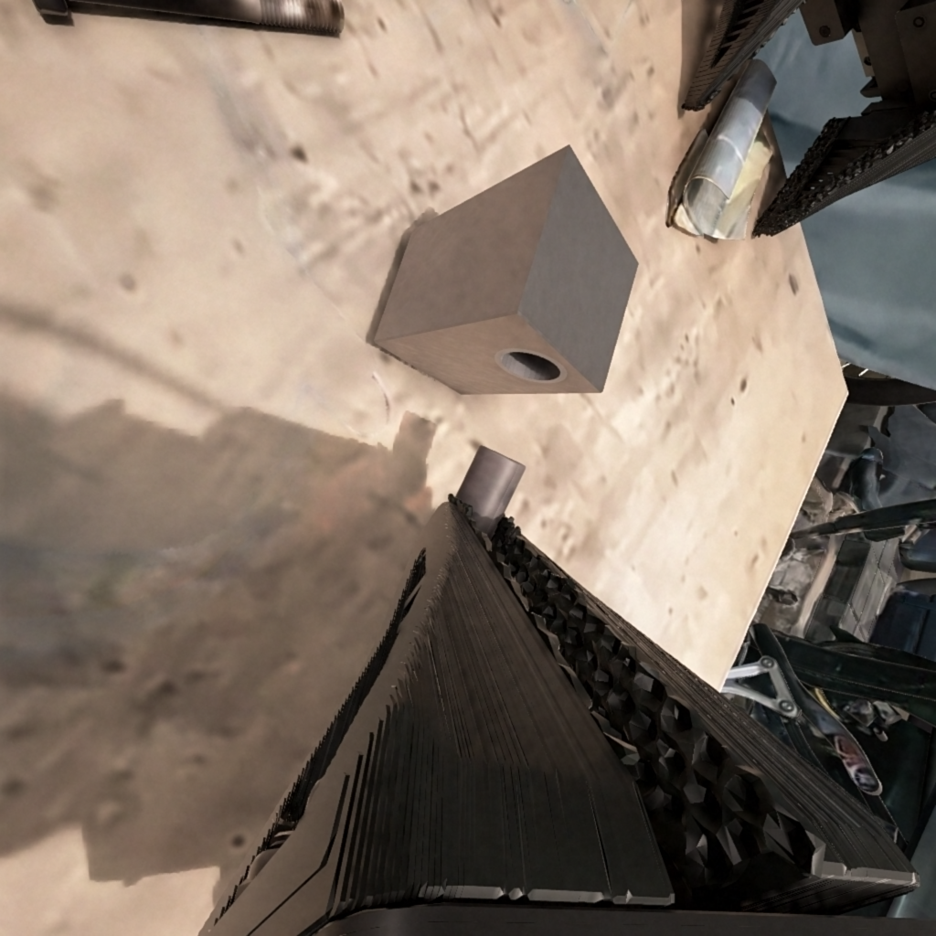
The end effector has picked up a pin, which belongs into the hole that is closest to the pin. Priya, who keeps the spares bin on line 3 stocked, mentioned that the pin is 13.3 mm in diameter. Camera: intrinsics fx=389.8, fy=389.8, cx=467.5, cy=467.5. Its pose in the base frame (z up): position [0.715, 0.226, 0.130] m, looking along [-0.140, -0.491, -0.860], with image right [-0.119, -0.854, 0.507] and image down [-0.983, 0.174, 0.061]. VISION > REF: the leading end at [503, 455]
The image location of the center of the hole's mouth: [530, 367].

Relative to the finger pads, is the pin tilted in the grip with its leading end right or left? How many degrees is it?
1° right
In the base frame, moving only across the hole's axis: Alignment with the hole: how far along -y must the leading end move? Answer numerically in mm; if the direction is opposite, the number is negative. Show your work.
Move right ≈ 0.0 mm, along [-0.39, -0.73, 0.57]
Move to the far side ≈ -0.5 mm, along [-0.27, -0.50, -0.82]
y: 0.0 × -0.73 + -0.5 × -0.5 = 0.2 mm
So: -0.2
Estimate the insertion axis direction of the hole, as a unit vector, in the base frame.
[0.88, -0.47, 0.00]
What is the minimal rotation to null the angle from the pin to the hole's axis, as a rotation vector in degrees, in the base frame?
[6, 11, 3]
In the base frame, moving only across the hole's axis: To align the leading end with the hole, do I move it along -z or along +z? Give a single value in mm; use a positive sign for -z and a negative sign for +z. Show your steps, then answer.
Move right ≈ 0.0 mm, along [-0.39, -0.73, 0.57]
Move to the far side ≈ -0.5 mm, along [-0.27, -0.50, -0.82]
z: 0.0 × 0.57 + -0.5 × -0.82 = 0.4 mm
So: -0.4
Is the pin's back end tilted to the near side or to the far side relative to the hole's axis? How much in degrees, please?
9° to the far side
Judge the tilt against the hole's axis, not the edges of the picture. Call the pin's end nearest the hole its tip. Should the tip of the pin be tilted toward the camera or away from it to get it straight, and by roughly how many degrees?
Away from the camera, 9°
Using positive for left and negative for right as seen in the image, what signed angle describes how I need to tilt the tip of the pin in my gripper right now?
9°
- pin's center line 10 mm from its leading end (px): [486, 490]
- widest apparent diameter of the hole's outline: 61 px
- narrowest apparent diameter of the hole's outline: 24 px
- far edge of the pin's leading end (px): [503, 456]
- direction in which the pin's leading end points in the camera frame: [0.43, -0.90, -0.05]
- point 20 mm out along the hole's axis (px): [508, 438]
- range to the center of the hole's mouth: 10.8 cm
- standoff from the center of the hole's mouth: 24.7 mm
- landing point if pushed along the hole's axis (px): [530, 367]
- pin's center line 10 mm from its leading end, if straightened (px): [492, 492]
